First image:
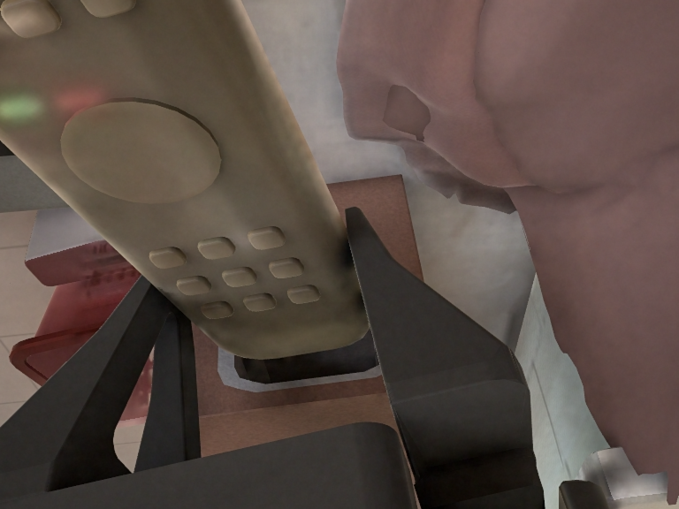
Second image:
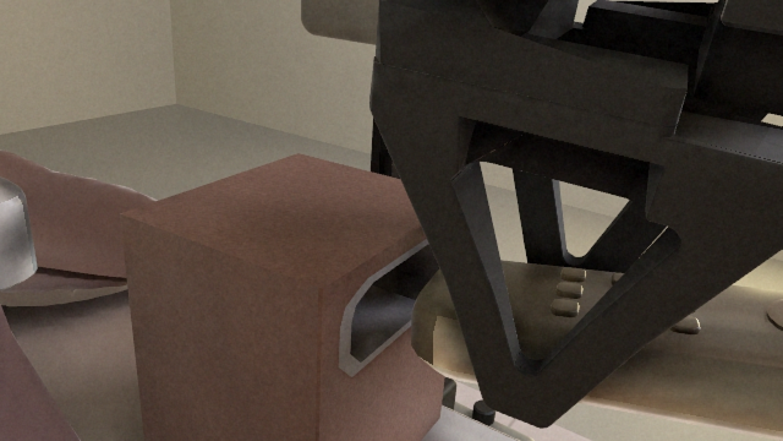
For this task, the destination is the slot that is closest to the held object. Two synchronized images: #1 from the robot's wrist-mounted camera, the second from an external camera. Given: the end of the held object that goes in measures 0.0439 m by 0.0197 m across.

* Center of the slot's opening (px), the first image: (312, 345)
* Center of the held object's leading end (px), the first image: (307, 333)
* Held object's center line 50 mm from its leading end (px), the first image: (237, 238)
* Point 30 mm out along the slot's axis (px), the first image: (298, 282)
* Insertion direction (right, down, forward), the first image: [0.09, 0.63, 0.77]
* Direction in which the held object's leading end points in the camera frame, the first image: [0.27, 0.51, 0.82]
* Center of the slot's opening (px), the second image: (399, 297)
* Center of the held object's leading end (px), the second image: (423, 304)
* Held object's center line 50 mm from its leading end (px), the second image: (629, 333)
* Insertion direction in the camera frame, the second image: [-0.85, -0.25, 0.46]
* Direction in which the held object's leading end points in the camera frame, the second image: [-0.94, -0.09, 0.33]
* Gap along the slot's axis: 6.7 mm
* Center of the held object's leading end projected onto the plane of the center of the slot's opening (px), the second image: (401, 296)
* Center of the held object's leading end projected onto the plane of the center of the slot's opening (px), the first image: (310, 346)
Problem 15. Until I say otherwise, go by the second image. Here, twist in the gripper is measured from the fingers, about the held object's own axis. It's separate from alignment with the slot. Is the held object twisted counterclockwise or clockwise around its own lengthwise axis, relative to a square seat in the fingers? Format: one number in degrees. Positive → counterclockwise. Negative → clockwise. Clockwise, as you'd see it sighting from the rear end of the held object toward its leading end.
-7
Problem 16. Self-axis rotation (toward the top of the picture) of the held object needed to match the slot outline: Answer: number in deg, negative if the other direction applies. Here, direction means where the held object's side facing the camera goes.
-4
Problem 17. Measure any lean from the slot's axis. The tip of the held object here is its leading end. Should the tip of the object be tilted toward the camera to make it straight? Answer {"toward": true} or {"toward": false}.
{"toward": false}
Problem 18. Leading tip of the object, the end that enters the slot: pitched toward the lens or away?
Toward the lens
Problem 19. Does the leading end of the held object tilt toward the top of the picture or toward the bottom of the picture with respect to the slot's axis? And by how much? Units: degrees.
Down, 11°
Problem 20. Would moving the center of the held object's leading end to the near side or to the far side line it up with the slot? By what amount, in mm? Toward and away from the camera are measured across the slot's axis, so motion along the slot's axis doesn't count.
Near side, 0.4 mm
